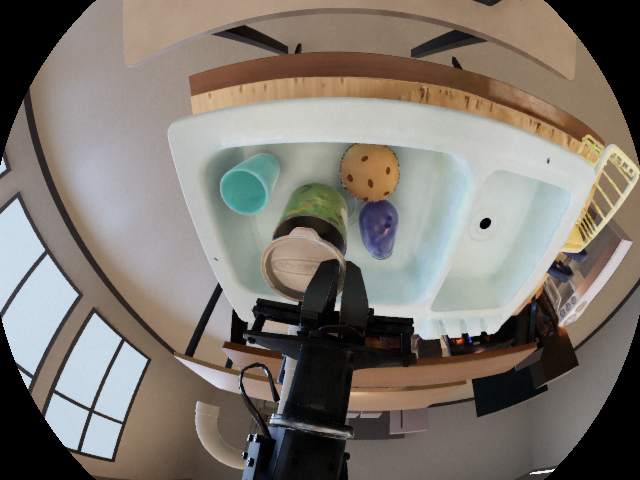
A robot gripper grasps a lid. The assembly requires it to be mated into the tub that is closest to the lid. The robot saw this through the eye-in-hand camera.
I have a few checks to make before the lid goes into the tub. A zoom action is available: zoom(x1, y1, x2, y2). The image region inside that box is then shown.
zoom(240, 170, 380, 310)
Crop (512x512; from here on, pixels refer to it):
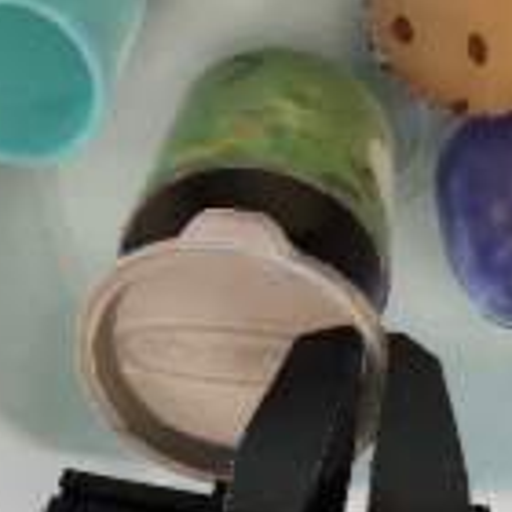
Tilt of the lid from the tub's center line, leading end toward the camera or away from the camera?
away
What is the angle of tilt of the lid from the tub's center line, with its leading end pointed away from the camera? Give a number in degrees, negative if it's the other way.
9
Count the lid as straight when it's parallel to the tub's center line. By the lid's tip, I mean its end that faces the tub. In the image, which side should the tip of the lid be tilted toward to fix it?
Left
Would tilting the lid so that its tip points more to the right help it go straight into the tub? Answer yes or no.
no
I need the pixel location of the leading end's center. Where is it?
[238, 348]
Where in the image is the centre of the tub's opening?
[251, 277]
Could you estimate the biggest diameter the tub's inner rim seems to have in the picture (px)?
259 px
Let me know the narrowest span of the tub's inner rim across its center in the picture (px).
194 px
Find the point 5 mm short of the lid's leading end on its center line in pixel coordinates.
[234, 363]
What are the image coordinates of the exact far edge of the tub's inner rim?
[232, 363]
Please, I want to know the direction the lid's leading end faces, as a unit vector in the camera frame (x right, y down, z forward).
[0.14, -0.50, 0.86]
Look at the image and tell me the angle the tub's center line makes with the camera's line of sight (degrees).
42 deg
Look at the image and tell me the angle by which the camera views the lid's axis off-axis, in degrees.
38 deg
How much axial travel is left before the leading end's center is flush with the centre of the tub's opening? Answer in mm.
22 mm
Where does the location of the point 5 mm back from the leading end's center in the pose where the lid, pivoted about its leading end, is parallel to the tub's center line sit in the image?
[234, 366]
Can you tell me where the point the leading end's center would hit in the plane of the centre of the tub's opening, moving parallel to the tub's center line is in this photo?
[254, 279]
